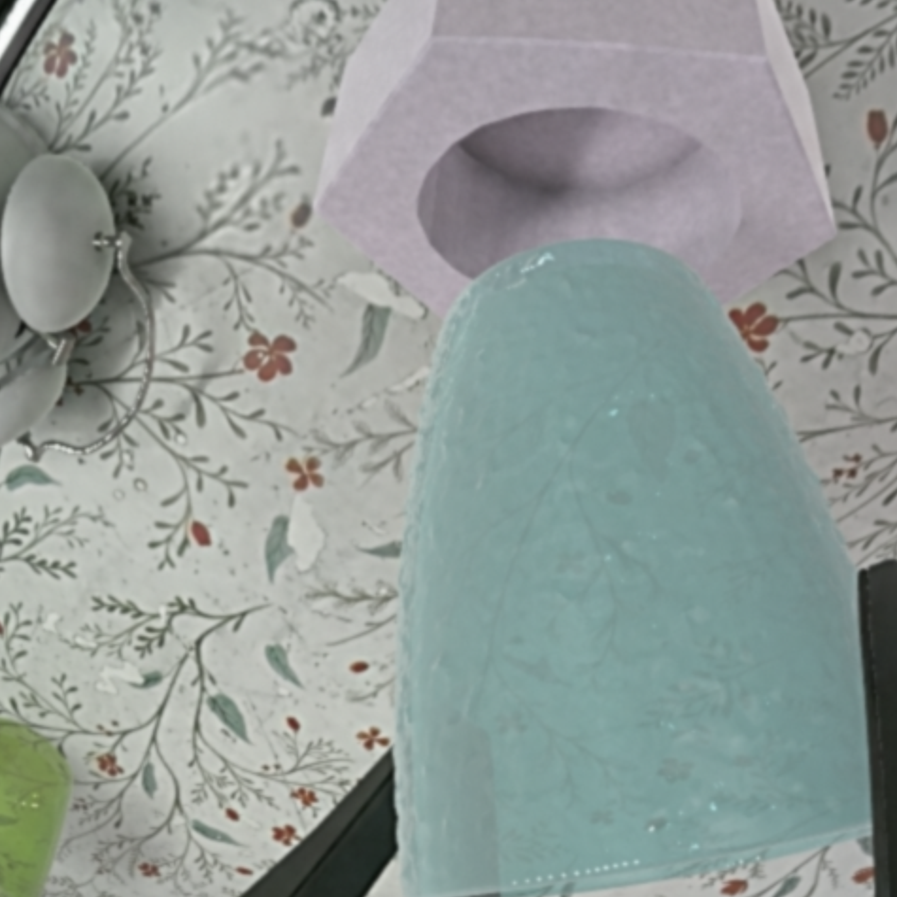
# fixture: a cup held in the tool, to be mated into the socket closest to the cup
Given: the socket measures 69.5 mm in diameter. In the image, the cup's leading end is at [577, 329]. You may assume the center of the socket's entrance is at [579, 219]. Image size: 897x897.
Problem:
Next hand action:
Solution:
Swing the cup's back end 8° to the left and 7° away from the viewer, pivoting on its leading end. Shift the cup 6.4 mm away from the viewer. Then guide it straight in.
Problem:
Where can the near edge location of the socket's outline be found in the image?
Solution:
[580, 105]
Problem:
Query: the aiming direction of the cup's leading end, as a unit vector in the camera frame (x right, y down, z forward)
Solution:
[-0.14, -0.85, 0.51]
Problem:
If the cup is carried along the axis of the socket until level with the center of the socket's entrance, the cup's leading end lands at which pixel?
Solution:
[577, 200]
